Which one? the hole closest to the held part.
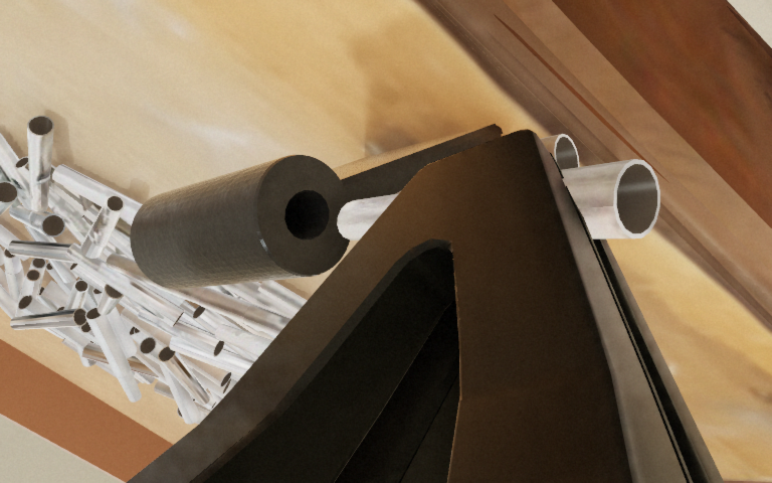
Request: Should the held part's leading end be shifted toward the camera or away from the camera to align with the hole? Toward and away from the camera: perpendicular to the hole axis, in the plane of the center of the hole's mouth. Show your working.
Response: Leading end at x=354, y=220, hole at x=307, y=214
Gap along the axis ≈ 12.8 mm
Pushed straight in, it lands at x=294, y=230
Its miss has a component of 15.8 px toward the camera
Scale that way ≈ 5.44 px/mm
Offset = 15.8 / 5.44 = 2.9 mm
=> away

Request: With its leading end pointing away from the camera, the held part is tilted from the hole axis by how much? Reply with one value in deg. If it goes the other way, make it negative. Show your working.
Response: If it were straight, the held part would be seen about 43° from end-on
It's seen about 39° from end-on
Its back end leans 43 - 39 = 4° toward the camera, so its leading end points away from the camera
=> 4

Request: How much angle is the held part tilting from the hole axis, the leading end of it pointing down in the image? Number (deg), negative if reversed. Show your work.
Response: Leading end at x=354, y=220
30 mm back along its center line: x=545, y=205
If it were straight, that would be at x=555, y=185
The difference has a component of 17.2 px down in the image
At about 10.07 px/mm, that's 17.2 / 10.07 = 1.7 mm
Its back end leans asin(1.7 / 30) = 3° that way, so its leading end points up in the image
=> -3
